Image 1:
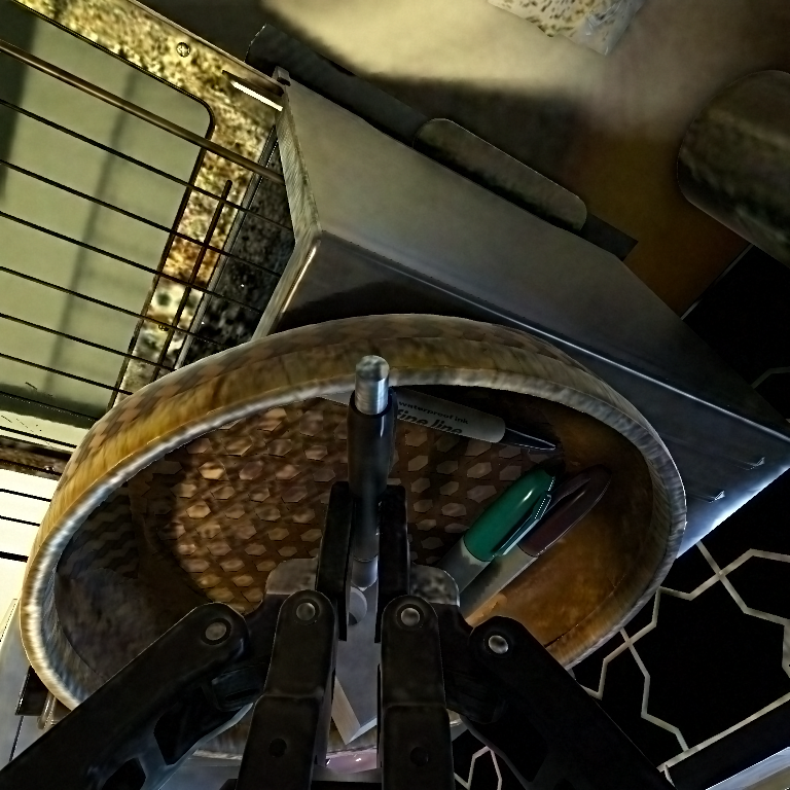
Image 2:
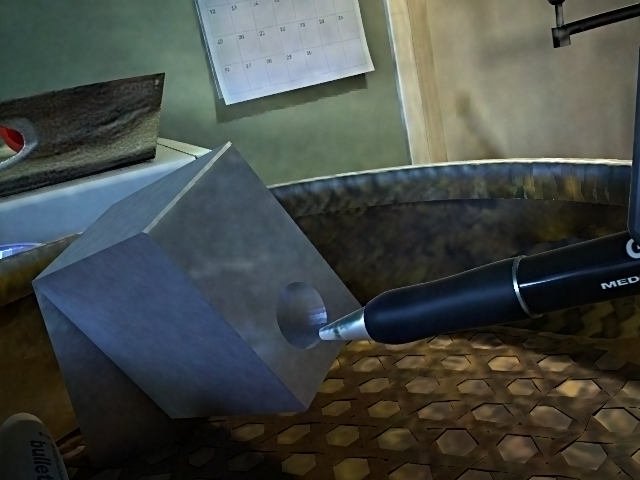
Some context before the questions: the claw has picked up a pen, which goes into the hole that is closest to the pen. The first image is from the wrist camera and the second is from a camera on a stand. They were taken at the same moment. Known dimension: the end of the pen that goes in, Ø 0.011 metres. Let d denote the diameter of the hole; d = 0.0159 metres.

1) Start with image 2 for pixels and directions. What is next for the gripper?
Tilt the pen's rear end 2° toward the bottom of the picture and 6° to the near side, pivoting on its leading end. Shift the pen 5 mm toward the top of the picture and 4 mm to the far side. Then slide it straight in.
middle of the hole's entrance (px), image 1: (347, 605)
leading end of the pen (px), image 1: (362, 587)
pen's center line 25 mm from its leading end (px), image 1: (363, 567)
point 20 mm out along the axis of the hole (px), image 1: (352, 590)
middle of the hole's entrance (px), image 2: (302, 315)
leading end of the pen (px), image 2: (322, 333)
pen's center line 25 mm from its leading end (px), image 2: (418, 311)
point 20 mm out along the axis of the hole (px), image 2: (364, 302)
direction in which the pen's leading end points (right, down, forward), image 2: [-0.75, 0.26, 0.61]
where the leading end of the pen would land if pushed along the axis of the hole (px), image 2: (293, 339)
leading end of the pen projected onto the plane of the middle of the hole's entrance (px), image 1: (359, 595)
